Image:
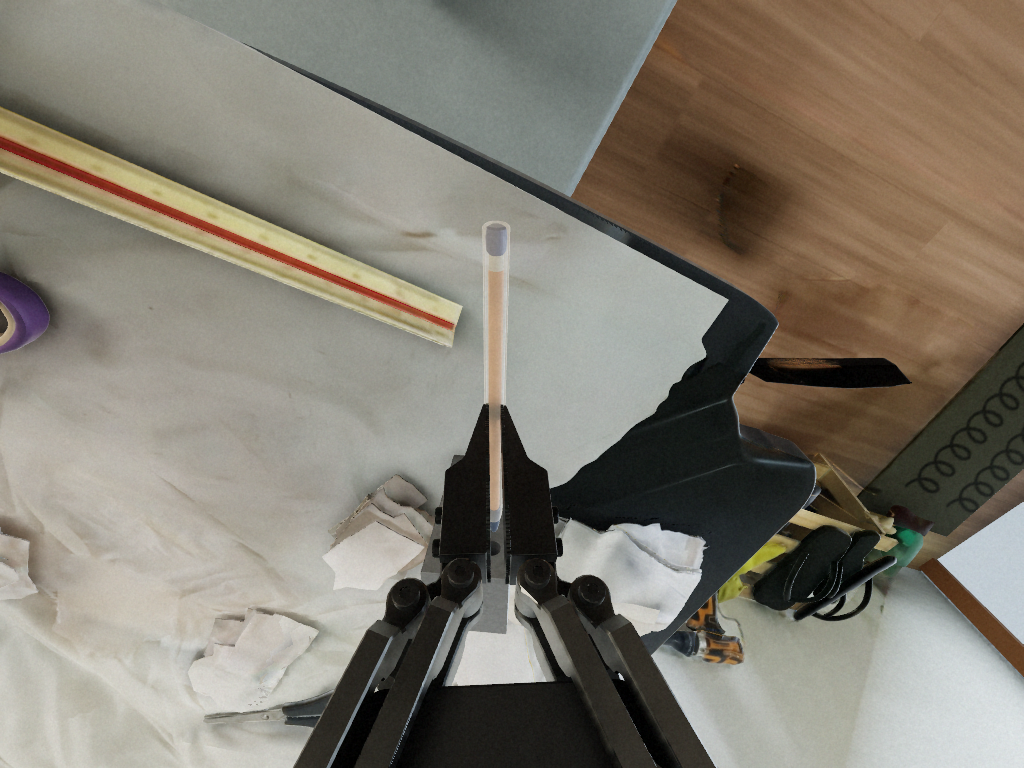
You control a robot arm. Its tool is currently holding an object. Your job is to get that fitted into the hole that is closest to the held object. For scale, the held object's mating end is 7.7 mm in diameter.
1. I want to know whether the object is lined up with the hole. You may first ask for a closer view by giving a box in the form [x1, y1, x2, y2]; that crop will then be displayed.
[440, 470, 550, 580]
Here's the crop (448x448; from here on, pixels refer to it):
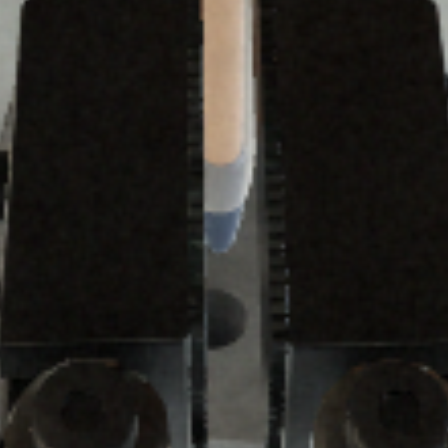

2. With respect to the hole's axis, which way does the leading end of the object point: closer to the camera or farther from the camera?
farther

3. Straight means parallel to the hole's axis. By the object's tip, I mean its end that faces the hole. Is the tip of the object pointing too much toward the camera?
No

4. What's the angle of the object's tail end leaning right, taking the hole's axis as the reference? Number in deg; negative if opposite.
0

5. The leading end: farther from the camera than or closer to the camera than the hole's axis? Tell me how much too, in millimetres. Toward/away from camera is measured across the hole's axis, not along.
3.6 mm closer

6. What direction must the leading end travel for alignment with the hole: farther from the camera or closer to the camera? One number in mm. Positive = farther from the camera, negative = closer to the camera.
3.6
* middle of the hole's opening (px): [213, 319]
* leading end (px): [219, 248]
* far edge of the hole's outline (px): [213, 289]
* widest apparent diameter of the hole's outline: 70 px
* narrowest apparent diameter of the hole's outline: 59 px
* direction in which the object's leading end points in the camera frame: [-0.03, 0.80, 0.60]
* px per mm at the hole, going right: 8.1
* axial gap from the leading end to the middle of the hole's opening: 17.2 mm
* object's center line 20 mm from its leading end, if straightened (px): [220, 126]
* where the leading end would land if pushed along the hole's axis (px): [217, 344]
